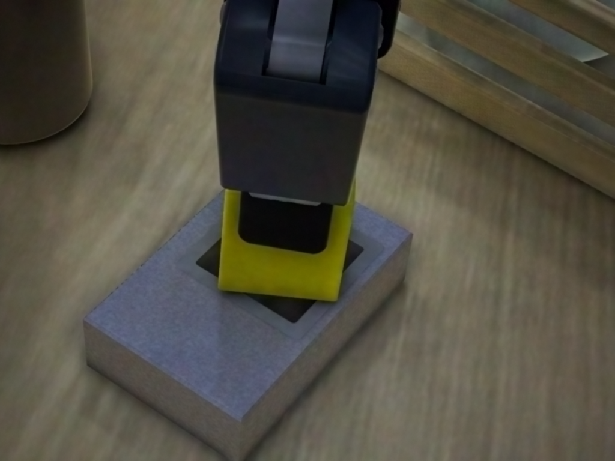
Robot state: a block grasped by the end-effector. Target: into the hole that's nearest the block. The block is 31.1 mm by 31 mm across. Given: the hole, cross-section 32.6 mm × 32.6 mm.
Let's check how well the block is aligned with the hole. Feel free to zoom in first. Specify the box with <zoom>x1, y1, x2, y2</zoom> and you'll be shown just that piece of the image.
<zoom>20, 111, 370, 461</zoom>
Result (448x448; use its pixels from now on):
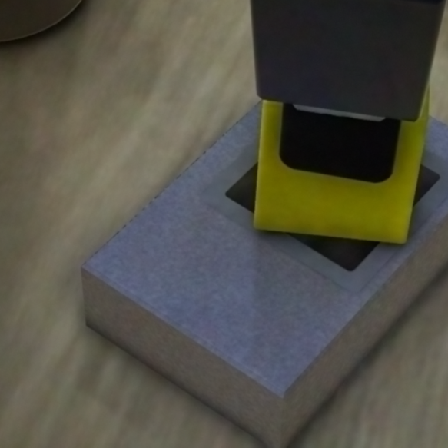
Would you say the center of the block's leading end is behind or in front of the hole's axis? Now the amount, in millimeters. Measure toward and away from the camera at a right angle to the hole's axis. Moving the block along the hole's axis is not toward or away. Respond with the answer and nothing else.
behind, 0.7 mm
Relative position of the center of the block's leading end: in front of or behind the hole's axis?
behind
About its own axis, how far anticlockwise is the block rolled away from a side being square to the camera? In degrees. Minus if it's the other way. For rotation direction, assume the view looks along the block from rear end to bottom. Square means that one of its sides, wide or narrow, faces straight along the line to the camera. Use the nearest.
2
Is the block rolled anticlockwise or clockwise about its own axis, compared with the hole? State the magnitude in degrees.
anticlockwise, 32°
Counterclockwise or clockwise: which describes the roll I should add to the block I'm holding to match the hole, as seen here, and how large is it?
Clockwise, 32°.
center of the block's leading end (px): (334, 178)
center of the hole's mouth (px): (333, 185)
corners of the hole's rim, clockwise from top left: (223, 194), (317, 104), (442, 176), (351, 273)
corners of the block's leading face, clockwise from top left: (267, 115), (411, 130), (406, 244), (253, 228)
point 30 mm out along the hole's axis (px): (342, 85)
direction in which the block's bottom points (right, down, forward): [-0.10, 0.66, 0.75]
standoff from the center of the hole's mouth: 1.5 mm
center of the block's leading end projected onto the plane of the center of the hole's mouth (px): (334, 182)
